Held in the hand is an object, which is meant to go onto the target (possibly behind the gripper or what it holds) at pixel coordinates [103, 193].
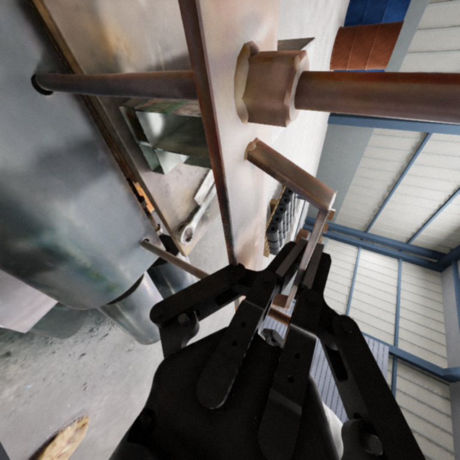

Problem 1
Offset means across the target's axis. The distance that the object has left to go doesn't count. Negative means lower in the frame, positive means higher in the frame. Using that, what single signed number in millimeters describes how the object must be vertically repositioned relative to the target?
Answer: -7.7 mm
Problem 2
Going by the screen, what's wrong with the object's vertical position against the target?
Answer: It's high
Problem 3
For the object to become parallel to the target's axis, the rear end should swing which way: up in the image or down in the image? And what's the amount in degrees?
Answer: 1° up
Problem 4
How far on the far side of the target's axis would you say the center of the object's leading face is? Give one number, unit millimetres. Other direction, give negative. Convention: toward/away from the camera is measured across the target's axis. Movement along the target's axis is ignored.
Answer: 0.4
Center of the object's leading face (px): (107, 187)
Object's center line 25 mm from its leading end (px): (122, 193)
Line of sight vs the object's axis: 33°
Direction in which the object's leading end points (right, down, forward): [-0.86, -0.32, 0.39]
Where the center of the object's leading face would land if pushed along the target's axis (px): (106, 187)
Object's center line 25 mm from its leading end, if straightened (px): (122, 192)
